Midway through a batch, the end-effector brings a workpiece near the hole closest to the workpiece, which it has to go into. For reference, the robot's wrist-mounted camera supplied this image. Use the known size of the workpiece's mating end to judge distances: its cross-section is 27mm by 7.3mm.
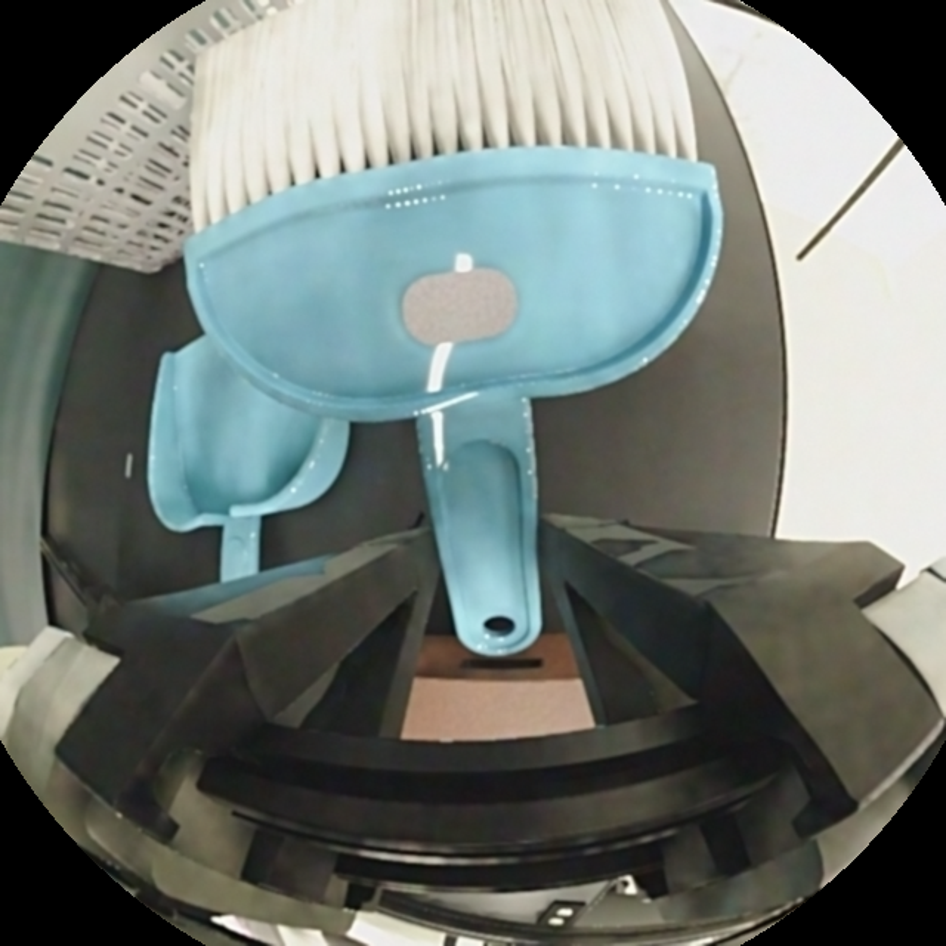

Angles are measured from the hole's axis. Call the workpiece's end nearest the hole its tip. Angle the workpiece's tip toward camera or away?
toward

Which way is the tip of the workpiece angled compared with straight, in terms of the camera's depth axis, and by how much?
Away from the camera, 29°

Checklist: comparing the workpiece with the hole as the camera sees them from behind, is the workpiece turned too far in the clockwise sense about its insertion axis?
No

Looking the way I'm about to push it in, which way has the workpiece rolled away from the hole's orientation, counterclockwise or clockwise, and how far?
Counterclockwise, 9°.

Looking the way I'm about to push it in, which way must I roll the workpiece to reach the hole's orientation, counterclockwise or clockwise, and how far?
Clockwise, 9°.
